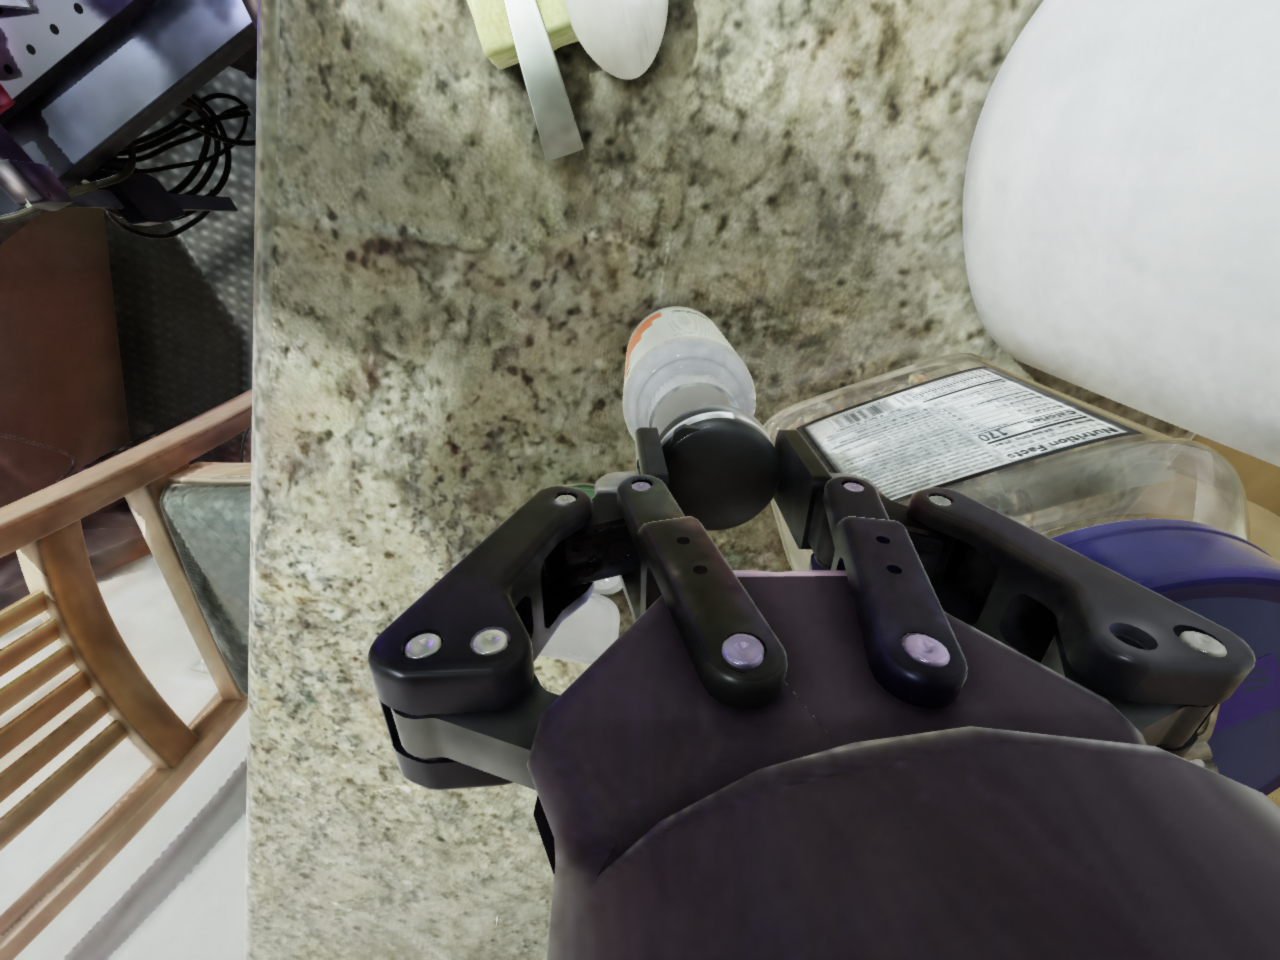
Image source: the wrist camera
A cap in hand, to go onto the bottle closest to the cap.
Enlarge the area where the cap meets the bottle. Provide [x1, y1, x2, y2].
[570, 360, 820, 610]
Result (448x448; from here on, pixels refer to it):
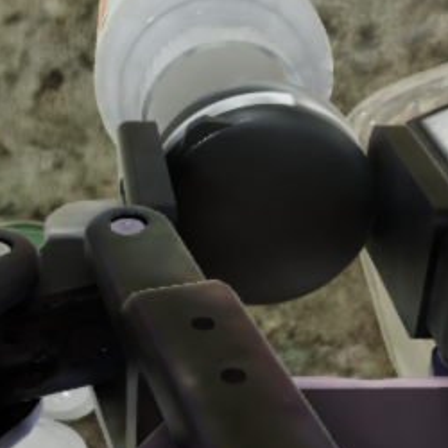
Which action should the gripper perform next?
Tilt the cap's back end 5° nearer to the camera, pivoting on its leading end. Move the cap 2 mm to the left and 10 mm nearer to the camera. Then slide it straight on.
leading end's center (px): [253, 178]
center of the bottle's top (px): [224, 122]
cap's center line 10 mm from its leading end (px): [260, 205]
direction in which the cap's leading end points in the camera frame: [-0.01, -0.52, 0.85]
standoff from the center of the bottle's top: 5 mm
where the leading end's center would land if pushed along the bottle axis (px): [249, 167]
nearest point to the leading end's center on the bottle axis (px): [227, 132]
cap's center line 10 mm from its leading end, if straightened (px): [260, 201]
